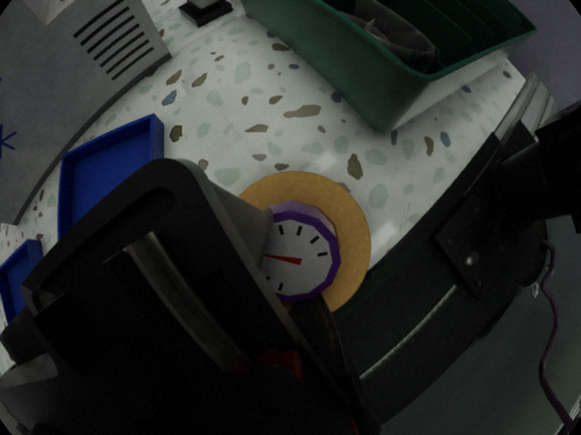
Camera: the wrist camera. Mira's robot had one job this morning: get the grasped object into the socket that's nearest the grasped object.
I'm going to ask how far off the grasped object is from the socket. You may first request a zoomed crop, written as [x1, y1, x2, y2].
[190, 130, 390, 330]
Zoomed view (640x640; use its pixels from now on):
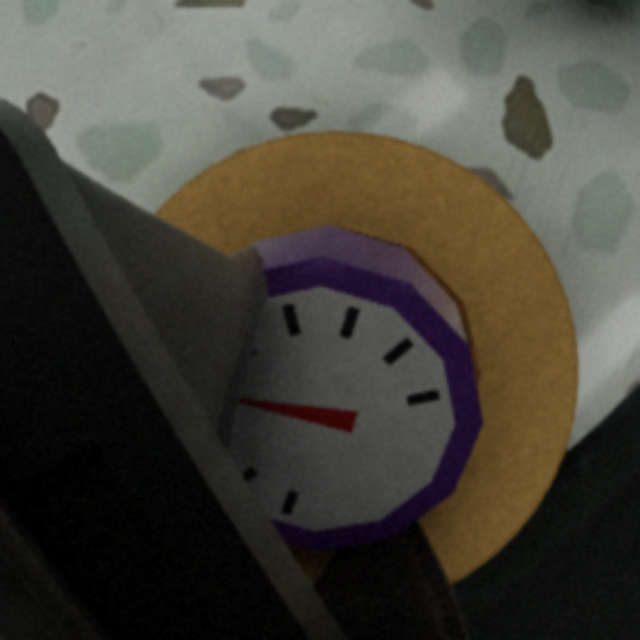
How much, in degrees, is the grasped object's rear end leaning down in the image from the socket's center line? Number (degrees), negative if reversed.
25
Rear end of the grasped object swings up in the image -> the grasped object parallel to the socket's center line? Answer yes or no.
Yes
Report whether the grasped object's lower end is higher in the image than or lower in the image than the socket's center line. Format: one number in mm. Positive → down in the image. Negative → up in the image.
-0.1
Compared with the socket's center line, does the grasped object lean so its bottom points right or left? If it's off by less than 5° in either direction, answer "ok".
ok
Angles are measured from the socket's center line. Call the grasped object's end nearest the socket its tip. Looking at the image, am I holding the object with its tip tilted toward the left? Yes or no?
No
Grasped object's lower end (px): [325, 364]
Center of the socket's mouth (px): [338, 368]
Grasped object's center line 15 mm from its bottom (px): [320, 403]
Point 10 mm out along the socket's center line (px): [339, 366]
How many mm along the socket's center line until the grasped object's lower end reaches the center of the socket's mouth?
Can't tell exactly when looking along the axis: probably 2 to 18 mm. A look from the side would help.
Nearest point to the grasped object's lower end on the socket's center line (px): [339, 365]
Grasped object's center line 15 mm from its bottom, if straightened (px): [325, 359]
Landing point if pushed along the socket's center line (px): [325, 368]
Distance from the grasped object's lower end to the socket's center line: 2.3 mm
